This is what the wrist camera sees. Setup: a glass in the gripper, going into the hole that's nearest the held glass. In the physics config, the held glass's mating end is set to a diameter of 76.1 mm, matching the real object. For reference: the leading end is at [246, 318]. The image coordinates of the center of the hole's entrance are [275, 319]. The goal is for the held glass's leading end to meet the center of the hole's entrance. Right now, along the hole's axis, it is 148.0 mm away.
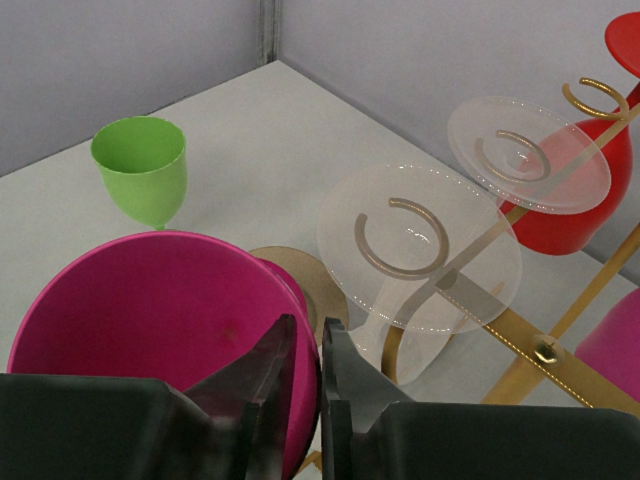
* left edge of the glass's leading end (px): [184, 318]
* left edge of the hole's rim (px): [232, 319]
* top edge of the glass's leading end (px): [246, 256]
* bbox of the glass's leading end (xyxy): [184, 257, 307, 380]
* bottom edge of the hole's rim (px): [274, 362]
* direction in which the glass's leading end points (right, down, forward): [-0.02, 0.06, 1.00]
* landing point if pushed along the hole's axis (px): [269, 305]
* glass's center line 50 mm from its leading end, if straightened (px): [231, 325]
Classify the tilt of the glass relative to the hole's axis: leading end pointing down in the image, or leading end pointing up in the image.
up
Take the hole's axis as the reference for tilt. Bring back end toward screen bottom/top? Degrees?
Toward screen top, 2°
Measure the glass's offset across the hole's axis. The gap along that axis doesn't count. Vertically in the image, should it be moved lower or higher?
Lower
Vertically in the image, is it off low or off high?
High
